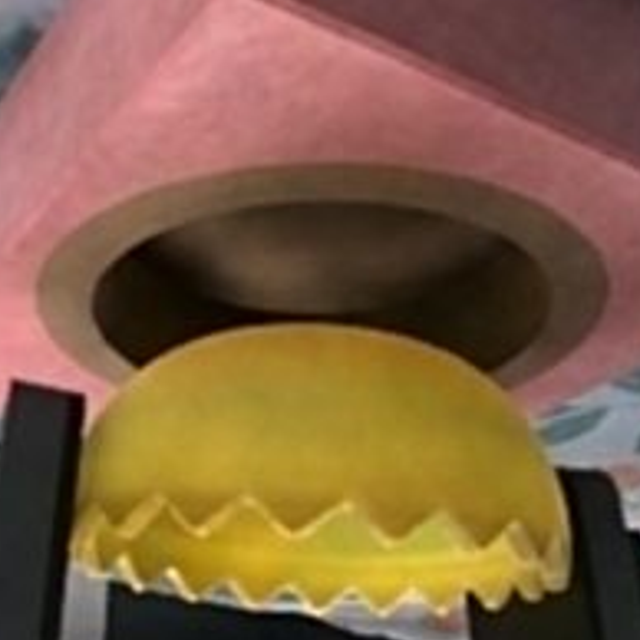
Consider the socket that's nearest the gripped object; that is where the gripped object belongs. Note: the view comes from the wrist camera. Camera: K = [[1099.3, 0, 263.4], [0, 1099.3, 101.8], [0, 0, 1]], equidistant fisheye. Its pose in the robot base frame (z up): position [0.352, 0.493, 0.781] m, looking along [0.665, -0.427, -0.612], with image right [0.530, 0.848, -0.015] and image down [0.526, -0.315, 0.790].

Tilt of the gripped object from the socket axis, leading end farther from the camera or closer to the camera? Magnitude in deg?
4° closer
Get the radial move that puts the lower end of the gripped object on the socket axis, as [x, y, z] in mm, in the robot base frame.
[0.2, -0.2, 0.0]
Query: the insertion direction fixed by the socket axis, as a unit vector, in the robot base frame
[0.00, 0.00, -1.00]
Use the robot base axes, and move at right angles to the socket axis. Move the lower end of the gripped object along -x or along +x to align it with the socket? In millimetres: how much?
0 mm
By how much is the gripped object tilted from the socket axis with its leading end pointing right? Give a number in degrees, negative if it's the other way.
4
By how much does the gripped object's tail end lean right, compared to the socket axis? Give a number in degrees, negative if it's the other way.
-4
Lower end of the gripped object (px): (323, 366)
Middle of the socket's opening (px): (322, 324)
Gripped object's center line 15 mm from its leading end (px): (313, 516)
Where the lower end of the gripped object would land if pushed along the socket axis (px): (323, 323)
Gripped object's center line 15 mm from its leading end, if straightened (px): (325, 513)
